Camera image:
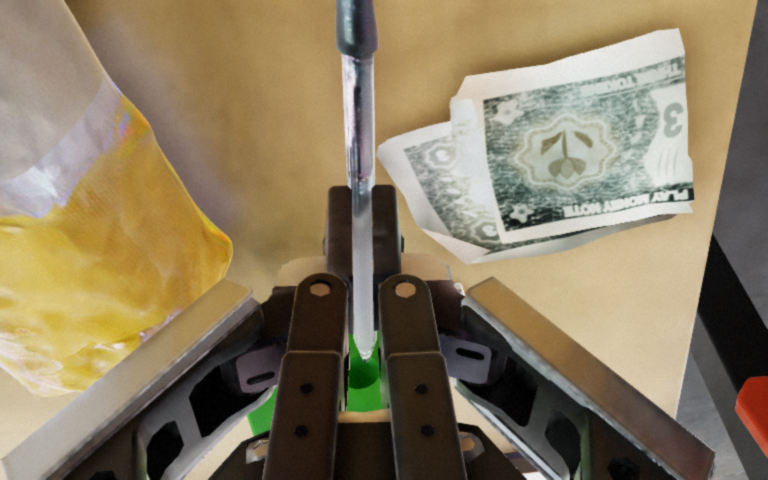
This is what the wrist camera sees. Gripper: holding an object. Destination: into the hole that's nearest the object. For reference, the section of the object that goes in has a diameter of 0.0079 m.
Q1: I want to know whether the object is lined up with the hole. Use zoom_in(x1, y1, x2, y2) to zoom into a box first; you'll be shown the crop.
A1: zoom_in(300, 280, 430, 410)
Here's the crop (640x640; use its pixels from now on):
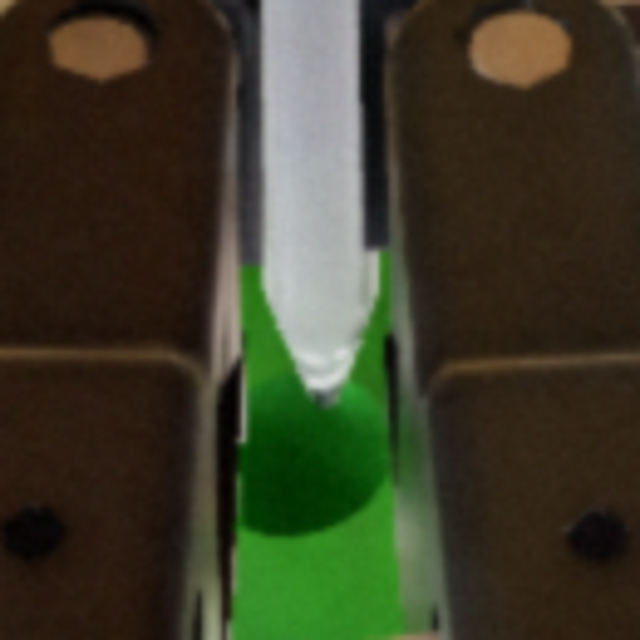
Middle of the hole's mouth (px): (297, 453)
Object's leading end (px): (325, 396)
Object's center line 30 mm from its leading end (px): (313, 99)
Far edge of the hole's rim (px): (276, 376)
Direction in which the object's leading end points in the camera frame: [0.01, 0.75, 0.66]
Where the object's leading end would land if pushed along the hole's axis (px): (331, 418)
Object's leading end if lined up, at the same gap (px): (290, 431)

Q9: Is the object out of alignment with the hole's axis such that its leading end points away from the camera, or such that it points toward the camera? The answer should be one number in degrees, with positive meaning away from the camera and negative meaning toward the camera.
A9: -3

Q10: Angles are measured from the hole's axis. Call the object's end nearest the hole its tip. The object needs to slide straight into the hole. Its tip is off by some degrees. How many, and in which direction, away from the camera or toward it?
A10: 3 degrees, toward the camera.

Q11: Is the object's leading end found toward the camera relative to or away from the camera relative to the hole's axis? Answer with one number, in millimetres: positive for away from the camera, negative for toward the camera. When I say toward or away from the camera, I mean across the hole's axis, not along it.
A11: 2.1

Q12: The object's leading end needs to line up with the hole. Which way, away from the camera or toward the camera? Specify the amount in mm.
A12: Toward, 2.1 mm
